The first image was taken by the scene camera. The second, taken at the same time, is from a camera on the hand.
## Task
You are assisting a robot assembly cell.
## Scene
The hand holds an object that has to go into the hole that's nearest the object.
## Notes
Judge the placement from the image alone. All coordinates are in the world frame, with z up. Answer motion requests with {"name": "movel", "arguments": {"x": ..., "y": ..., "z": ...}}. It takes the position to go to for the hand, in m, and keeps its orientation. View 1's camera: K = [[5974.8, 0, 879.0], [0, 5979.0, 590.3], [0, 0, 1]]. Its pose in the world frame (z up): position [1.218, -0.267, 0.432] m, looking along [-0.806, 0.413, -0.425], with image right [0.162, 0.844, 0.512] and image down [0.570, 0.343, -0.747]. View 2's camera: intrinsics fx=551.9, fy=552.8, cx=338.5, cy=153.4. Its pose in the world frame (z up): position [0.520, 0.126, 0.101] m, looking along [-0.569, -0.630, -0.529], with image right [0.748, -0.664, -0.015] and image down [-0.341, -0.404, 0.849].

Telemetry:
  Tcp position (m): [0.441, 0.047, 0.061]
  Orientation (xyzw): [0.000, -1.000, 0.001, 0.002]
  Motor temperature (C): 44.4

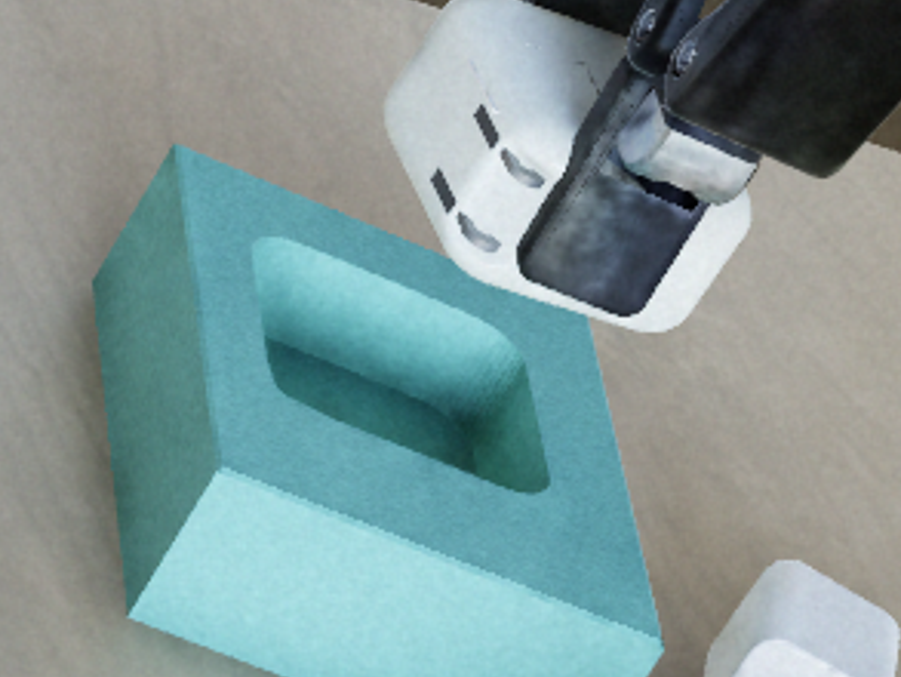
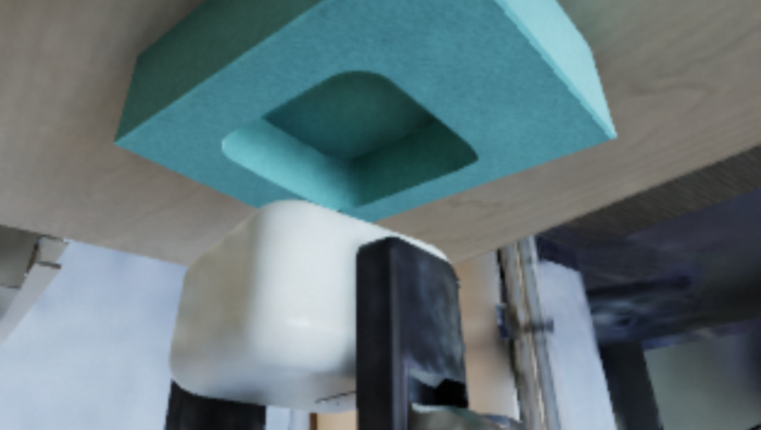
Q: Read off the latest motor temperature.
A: 44.4 C
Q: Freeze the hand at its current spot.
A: {"name": "movel", "arguments": {"x": 0.441, "y": 0.047, "z": 0.061}}
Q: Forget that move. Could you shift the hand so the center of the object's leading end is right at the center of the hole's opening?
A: {"name": "movel", "arguments": {"x": 0.445, "y": 0.041, "z": 0.034}}
